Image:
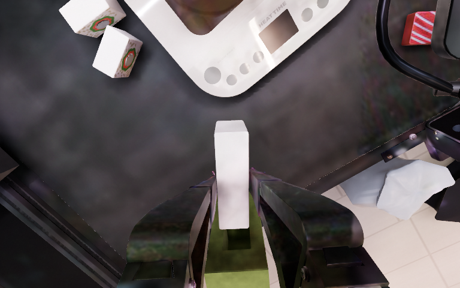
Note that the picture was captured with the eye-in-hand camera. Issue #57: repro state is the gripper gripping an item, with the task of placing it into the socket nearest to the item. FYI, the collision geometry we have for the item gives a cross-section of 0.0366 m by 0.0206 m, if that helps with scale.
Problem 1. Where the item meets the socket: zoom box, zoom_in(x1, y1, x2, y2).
zoom_in(140, 48, 380, 288)
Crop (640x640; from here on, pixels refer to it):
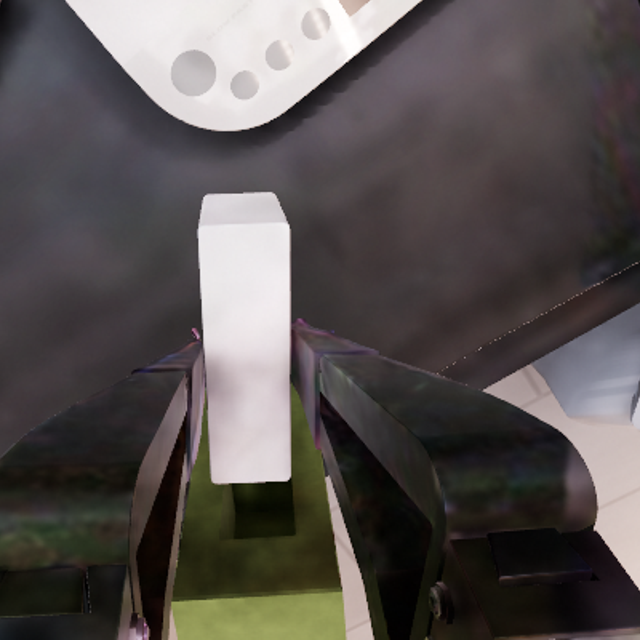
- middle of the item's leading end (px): [248, 440]
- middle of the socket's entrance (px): [257, 490]
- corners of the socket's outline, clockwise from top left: [226, 453], [289, 448], [295, 535], [219, 540]
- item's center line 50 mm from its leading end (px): [243, 275]
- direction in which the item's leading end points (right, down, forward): [0.03, 0.96, 0.29]
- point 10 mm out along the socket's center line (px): [254, 463]
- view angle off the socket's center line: 49.1°
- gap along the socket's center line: 22.3 mm
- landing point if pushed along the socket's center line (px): [256, 503]
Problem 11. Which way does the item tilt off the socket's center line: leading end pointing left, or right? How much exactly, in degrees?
left, 5.0°
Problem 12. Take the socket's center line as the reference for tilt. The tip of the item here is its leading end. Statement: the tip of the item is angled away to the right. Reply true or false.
false
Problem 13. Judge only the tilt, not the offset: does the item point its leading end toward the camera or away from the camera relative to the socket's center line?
toward
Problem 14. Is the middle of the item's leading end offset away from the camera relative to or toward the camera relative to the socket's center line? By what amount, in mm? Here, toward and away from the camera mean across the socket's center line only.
toward, 5.5 mm
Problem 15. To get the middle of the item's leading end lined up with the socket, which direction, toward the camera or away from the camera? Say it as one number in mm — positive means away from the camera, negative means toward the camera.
5.5
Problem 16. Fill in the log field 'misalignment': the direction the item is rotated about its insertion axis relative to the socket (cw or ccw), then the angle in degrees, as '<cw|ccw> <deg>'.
ccw 3.7
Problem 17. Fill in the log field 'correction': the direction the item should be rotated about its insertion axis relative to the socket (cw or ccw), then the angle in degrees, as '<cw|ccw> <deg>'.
cw 3.7
